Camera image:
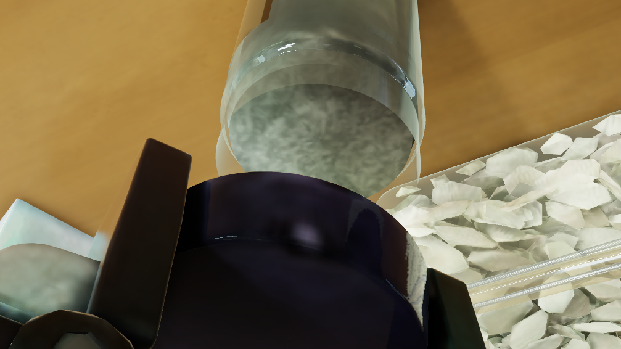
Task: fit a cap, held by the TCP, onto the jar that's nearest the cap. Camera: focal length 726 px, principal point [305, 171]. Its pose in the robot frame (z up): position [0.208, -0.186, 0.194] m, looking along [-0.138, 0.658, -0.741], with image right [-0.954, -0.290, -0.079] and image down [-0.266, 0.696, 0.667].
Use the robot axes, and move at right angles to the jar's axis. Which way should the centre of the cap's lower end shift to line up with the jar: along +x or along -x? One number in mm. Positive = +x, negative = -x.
-4
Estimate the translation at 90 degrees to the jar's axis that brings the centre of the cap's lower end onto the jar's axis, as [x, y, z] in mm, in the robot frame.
[-4.1, 2.7, 0.0]
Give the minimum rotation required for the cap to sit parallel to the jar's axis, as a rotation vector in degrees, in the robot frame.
[0, -3, 0]
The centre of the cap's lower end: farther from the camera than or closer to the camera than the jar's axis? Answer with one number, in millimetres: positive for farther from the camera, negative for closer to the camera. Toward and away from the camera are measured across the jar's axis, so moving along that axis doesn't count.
-3
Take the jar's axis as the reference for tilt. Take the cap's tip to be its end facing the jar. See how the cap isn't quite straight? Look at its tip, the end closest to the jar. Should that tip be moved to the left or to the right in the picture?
Left
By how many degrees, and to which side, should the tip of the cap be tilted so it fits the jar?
3° to the left
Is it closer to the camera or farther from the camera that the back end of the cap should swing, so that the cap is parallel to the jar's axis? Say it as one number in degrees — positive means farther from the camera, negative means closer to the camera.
0
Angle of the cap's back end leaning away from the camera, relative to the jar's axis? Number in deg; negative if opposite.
0
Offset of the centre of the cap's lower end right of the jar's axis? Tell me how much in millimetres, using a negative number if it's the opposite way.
-3
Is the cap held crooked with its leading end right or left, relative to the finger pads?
right
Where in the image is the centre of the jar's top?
[320, 140]
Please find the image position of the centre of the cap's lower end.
[285, 277]
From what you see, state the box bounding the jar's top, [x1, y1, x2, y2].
[228, 62, 412, 205]
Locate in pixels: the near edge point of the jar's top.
[329, 63]
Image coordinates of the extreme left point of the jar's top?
[228, 130]
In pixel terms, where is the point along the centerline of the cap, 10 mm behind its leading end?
[274, 328]
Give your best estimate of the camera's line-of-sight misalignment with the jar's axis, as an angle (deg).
40°
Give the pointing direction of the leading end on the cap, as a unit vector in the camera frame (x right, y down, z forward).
[0.13, -0.66, 0.74]
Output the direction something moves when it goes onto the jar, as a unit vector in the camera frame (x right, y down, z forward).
[0.08, -0.67, 0.74]
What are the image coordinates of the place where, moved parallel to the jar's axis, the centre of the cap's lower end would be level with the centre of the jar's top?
[304, 125]
